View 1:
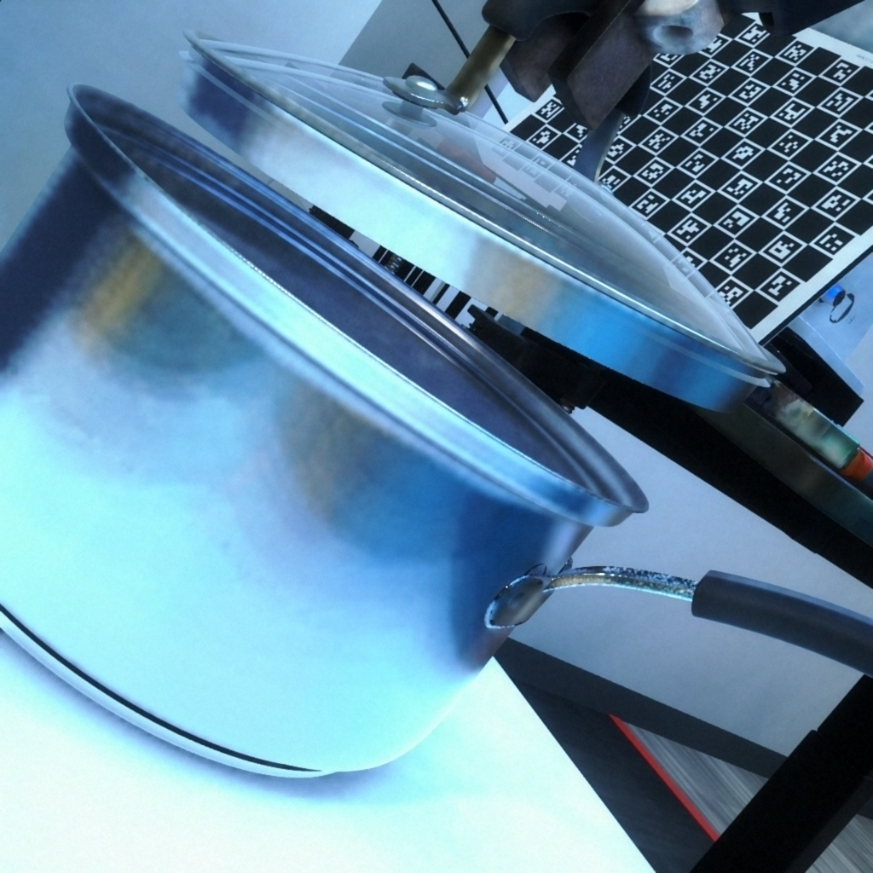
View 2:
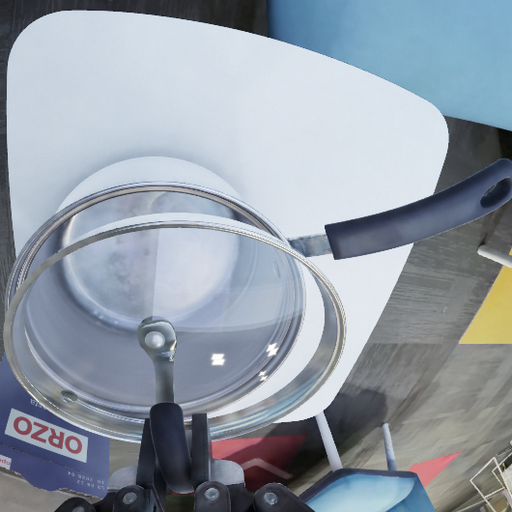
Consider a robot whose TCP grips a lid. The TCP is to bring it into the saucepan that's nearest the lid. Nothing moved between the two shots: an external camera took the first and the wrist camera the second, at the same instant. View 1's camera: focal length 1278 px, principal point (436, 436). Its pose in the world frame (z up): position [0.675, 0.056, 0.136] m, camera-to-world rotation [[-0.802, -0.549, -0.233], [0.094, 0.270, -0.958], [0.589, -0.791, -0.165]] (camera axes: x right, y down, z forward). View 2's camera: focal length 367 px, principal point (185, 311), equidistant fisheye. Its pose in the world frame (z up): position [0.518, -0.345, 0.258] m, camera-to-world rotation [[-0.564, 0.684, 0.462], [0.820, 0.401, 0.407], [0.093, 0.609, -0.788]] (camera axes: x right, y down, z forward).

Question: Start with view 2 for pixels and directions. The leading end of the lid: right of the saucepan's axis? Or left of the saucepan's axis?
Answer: Right
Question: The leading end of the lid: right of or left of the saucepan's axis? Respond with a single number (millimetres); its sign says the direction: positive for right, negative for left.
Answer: 9
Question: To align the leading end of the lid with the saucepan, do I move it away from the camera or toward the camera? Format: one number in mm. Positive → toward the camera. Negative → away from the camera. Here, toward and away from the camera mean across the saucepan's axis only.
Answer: -7
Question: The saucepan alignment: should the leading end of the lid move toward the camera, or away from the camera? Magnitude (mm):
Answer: 7 mm away
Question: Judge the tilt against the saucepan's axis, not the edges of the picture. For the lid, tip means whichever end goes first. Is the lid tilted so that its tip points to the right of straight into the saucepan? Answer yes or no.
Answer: yes
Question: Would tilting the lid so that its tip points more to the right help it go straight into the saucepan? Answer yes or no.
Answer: no
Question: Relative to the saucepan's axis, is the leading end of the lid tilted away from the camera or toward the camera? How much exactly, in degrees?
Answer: 7° toward
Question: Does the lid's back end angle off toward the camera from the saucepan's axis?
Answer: No
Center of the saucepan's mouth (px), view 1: (373, 295)
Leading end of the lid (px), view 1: (462, 251)
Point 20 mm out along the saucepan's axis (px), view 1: (418, 232)
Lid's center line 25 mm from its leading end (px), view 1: (510, 163)
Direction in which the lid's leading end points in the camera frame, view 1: [-0.48, 0.85, 0.23]
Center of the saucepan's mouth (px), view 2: (157, 333)
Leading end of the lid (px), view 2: (175, 349)
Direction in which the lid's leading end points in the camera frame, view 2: [-0.04, -0.71, 0.71]
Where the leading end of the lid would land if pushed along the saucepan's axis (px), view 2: (172, 321)
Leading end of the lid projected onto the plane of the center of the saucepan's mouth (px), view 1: (409, 323)
